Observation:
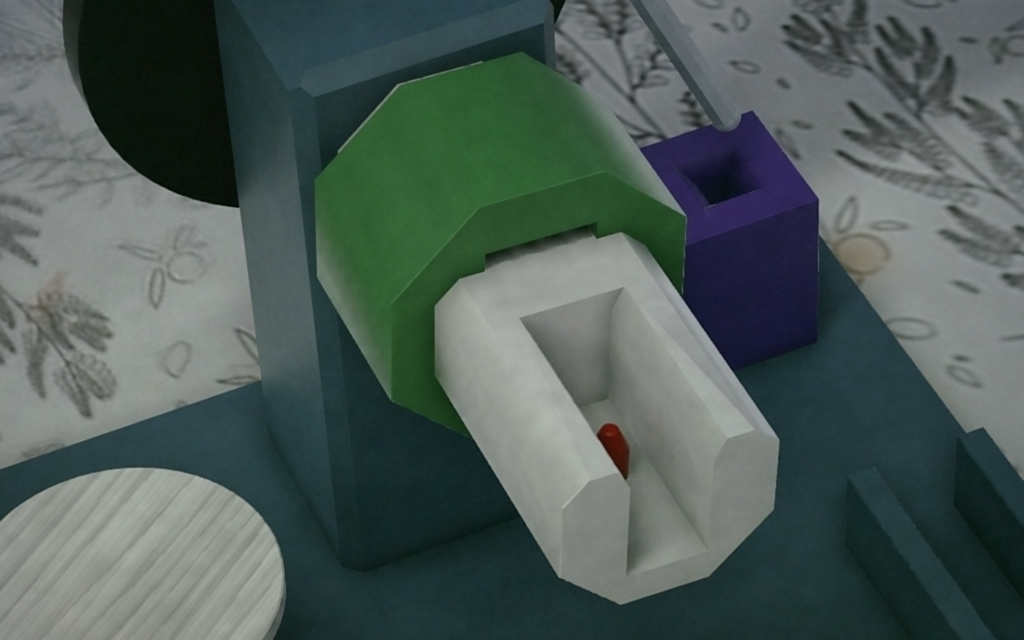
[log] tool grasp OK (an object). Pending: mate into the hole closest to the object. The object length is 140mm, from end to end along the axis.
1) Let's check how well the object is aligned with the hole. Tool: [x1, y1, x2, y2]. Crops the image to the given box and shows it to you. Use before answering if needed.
[570, 0, 850, 280]
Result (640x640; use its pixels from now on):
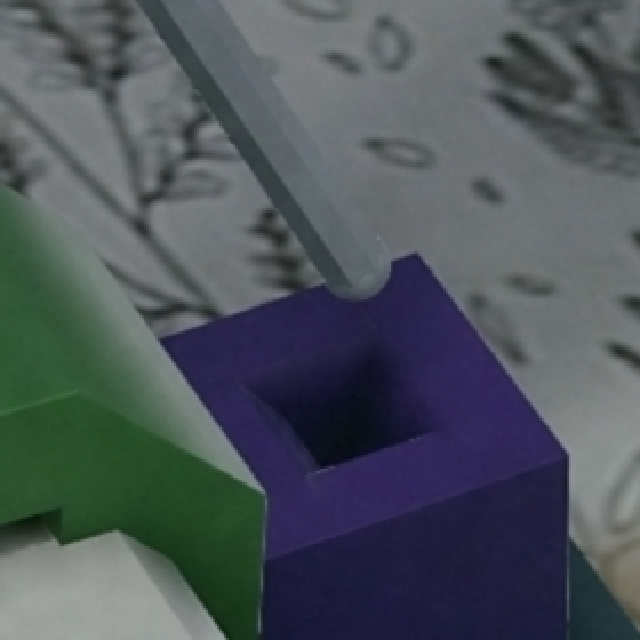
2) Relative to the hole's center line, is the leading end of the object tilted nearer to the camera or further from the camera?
further
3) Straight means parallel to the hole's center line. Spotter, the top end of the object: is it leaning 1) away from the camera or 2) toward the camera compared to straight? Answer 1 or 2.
2
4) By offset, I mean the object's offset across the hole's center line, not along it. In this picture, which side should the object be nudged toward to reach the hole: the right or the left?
It should be nudged toward the left.
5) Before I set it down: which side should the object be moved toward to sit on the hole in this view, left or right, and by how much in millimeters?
Left, 2.1 millimeters
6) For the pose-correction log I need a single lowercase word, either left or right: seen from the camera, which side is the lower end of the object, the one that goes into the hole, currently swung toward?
right
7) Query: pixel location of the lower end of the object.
(368, 284)
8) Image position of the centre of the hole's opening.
(341, 402)
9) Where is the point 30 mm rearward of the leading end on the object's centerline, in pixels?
(211, 52)
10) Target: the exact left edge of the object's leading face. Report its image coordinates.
(338, 292)
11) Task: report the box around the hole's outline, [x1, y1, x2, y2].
[242, 335, 440, 470]
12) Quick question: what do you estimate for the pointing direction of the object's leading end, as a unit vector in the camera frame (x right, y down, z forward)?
[0.42, 0.53, 0.74]
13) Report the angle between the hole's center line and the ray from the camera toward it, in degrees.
47 degrees
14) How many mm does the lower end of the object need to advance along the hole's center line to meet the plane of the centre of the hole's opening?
12.3 mm
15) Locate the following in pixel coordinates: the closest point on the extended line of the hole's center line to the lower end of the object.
(339, 282)
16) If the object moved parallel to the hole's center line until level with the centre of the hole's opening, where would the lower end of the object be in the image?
(369, 405)
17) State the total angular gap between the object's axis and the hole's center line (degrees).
24 degrees
